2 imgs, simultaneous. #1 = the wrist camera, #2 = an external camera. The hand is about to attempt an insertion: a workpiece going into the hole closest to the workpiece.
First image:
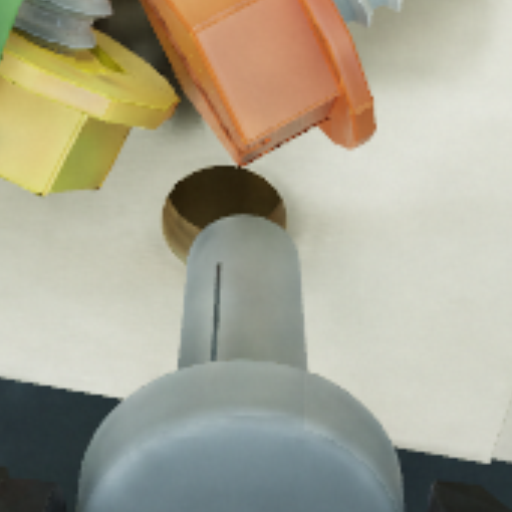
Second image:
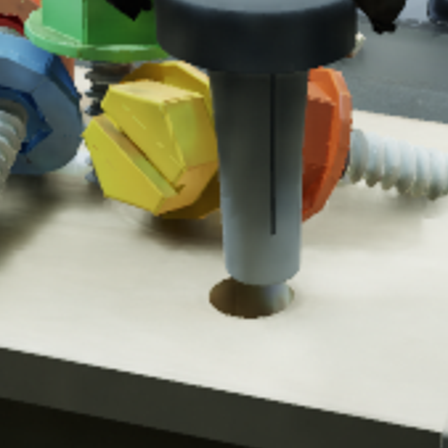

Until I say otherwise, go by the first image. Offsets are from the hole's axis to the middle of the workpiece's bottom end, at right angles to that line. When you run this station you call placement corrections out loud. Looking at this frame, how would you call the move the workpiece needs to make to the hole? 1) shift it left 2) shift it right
1
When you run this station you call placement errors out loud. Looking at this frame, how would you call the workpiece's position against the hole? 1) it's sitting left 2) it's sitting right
2
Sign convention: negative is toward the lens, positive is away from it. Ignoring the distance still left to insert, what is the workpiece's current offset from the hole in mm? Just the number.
1.6
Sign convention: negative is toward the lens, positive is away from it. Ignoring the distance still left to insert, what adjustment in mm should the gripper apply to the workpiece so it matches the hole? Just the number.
-1.6
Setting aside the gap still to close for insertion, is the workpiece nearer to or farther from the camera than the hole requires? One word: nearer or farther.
farther
